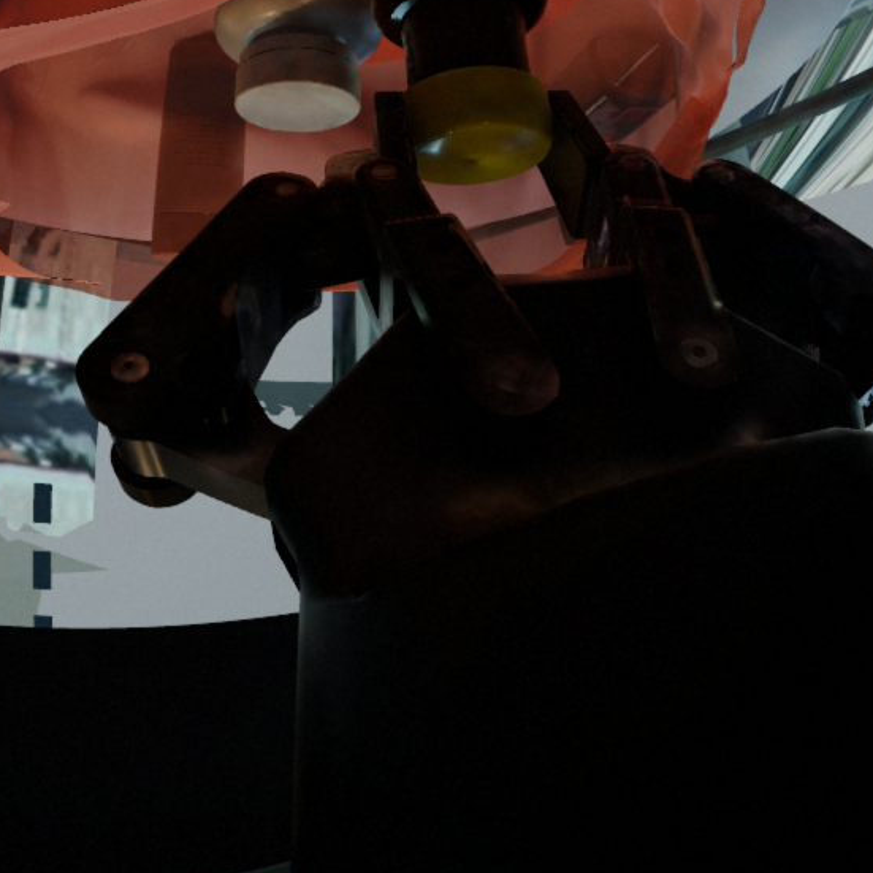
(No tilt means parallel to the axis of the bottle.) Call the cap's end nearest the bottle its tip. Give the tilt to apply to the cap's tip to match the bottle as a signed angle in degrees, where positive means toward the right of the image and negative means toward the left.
+1.5°
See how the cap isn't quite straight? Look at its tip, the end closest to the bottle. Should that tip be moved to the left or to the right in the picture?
Right
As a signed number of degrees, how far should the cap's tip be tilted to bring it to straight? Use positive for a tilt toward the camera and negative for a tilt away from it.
+3.8°
